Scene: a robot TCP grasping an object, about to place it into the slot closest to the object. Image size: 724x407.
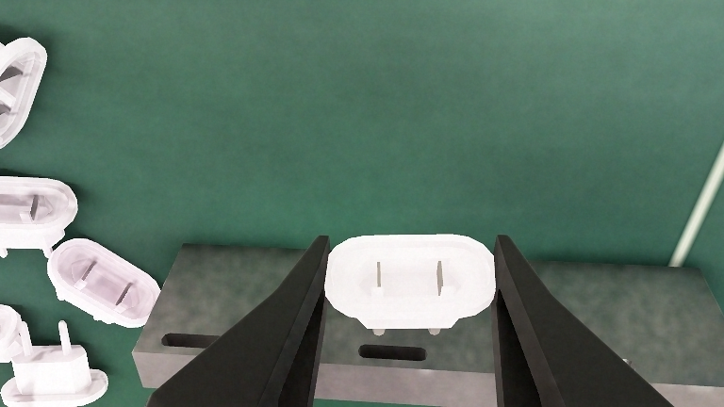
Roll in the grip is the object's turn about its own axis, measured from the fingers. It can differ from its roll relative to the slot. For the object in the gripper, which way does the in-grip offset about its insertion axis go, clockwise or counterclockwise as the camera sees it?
counterclockwise
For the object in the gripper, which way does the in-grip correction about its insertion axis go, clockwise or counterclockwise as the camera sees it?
clockwise
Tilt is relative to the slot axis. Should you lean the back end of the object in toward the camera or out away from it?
away
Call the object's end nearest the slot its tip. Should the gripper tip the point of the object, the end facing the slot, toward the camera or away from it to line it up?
Toward the camera
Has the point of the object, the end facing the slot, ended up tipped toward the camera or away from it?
Away from it
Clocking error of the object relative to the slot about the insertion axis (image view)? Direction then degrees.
CCW 4.2 deg
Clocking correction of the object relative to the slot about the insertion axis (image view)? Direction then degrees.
CW 4.2 deg
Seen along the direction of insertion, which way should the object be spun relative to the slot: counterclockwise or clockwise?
It should be spun clockwise.
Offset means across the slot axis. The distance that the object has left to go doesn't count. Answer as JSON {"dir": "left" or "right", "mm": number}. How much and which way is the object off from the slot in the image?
{"dir": "right", "mm": 4.2}
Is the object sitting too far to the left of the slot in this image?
No
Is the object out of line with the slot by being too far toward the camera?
Yes
